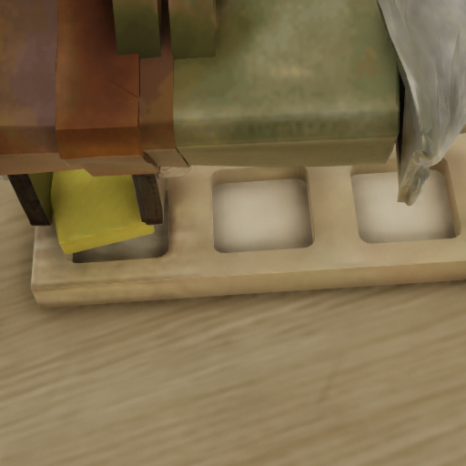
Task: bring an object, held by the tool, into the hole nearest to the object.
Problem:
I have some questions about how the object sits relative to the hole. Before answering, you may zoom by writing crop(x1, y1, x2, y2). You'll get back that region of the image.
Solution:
crop(0, 90, 250, 340)
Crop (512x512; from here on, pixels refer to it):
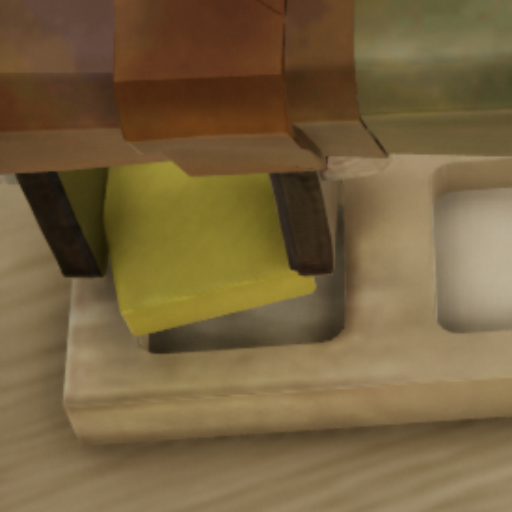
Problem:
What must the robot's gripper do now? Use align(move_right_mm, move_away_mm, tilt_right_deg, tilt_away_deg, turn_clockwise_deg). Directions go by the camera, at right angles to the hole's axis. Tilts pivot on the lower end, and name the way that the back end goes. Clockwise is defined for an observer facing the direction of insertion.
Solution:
align(4.6, -1.7, 3, 8, 11)
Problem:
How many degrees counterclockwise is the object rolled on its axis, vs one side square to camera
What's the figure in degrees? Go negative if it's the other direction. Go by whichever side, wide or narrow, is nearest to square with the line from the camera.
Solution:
-9
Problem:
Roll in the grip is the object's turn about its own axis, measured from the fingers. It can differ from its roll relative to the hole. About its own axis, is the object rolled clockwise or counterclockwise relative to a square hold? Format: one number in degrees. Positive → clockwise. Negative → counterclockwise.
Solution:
-14
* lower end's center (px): (209, 240)
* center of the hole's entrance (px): (242, 259)
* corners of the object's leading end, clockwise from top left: (104, 188), (282, 144), (317, 294), (133, 339)
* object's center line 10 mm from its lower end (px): (199, 214)
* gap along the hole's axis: 6 mm
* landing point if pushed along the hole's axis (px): (214, 258)
